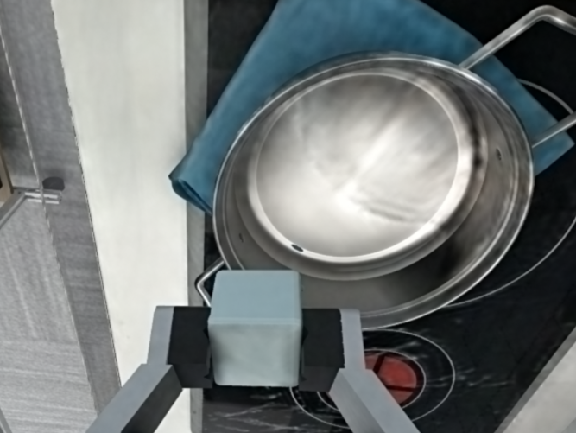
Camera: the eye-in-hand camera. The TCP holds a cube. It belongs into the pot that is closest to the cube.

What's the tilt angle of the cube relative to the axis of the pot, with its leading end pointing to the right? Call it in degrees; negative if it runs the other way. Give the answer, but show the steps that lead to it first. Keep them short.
Leading end at x=258, y=300
20 mm back along its center line: x=255, y=348
If it were straight, that would be at x=255, y=350
The difference has a component of 1.1 px to the right
At about 3.71 px/mm, that's 1.1 / 3.71 = 0.3 mm
Its rear end leans asin(0.3 / 20) = 1° that way, so its leading end points to the left
Final answer: -1
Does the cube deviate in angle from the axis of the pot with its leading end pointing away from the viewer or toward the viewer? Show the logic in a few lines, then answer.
Leading end at x=258, y=300
20 mm back along its center line: x=255, y=348
If it were straight, that would be at x=255, y=350
The difference has a component of 1.9 px toward the viewer
At about 2.58 px/mm, that's 1.9 / 2.58 = 0.7 mm
Its rear end leans asin(0.7 / 20) = 2° that way, so its leading end points away from the viewer
Final answer: away
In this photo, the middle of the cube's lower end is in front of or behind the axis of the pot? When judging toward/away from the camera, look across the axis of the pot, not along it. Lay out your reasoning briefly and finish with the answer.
Leading end at x=258, y=300, pot at x=363, y=223
Gap along the axis ≈ 29.4 mm
Pushed straight in, it lands at x=262, y=244
Its miss has a component of 12.6 px away from the viewer
Scale that way ≈ 2.49 px/mm
Offset = 12.6 / 2.49 = 5.1 mm
Final answer: behind
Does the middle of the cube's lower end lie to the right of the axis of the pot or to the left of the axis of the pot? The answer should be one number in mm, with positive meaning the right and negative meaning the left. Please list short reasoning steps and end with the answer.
Leading end at x=258, y=300, pot at x=363, y=223
Gap along the axis ≈ 29.4 mm
Pushed straight in, it lands at x=262, y=244
Its miss has a component of 101.3 px to the left
Scale that way ≈ 3.01 px/mm
Offset = 101.3 / 3.01 = 33.7 mm
Final answer: -33.7
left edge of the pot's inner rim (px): x=218, y=235
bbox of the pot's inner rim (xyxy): [217, 62, 527, 327]
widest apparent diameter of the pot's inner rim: 316 px
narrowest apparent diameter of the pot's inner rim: 257 px
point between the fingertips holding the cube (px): x=256, y=312
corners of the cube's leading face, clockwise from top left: x=216, y=267, x=299, y=267, x=297, y=330, x=222, y=330
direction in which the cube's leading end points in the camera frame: [0.07, -0.64, 0.77]
